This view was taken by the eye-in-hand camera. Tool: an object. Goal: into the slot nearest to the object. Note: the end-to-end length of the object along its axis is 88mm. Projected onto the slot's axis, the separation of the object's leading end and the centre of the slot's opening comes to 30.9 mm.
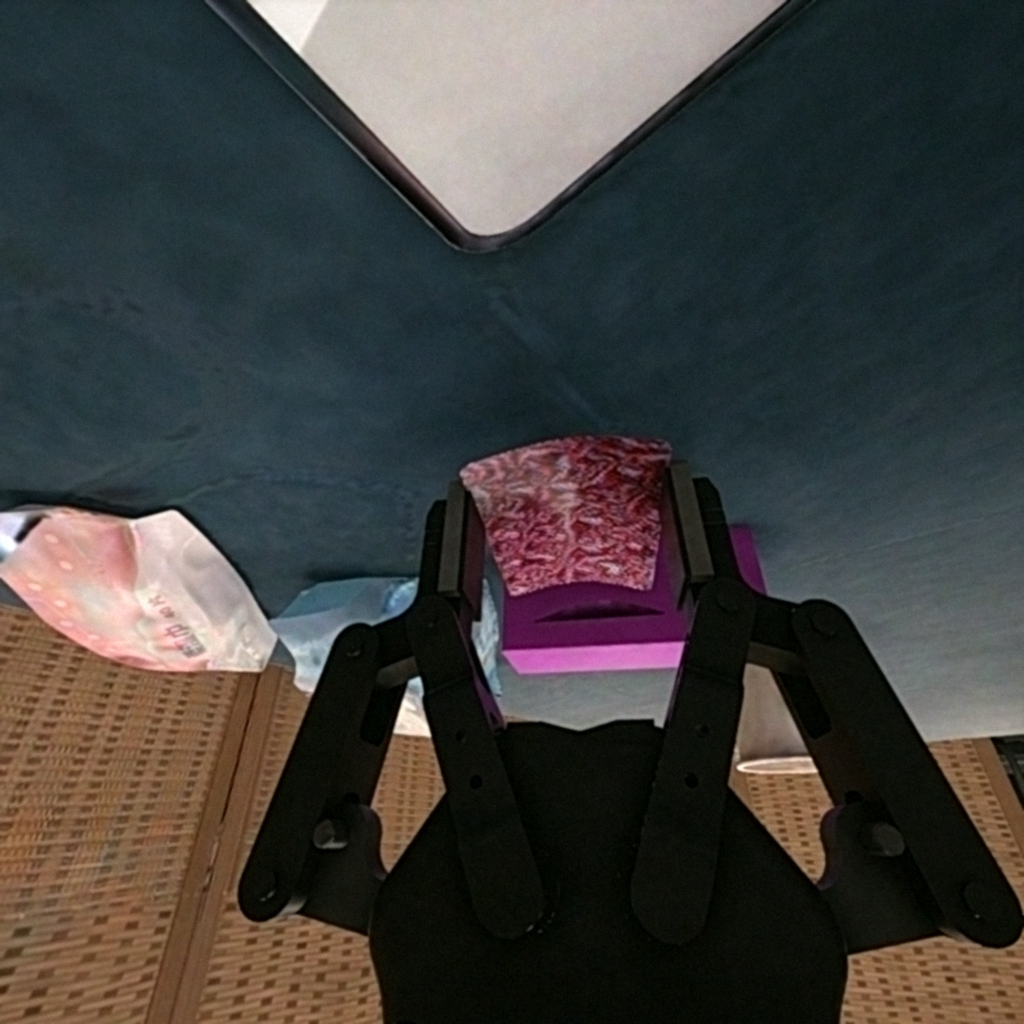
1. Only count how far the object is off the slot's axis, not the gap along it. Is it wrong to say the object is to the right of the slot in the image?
Yes
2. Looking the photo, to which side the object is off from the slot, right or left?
Left
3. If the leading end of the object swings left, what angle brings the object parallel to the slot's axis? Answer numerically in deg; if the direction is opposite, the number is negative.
-4
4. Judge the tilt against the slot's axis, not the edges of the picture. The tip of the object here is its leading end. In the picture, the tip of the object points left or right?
left
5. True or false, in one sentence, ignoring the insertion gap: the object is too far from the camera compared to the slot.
False, it is not too far from the camera.
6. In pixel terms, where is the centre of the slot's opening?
x=597, y=609
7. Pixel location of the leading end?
x=579, y=587
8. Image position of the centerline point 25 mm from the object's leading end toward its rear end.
x=576, y=558
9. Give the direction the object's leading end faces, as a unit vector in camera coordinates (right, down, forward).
[0.16, 0.54, 0.82]
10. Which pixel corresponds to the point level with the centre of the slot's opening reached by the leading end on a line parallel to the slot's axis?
x=587, y=614
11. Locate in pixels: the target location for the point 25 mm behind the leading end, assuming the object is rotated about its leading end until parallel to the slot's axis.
x=571, y=559
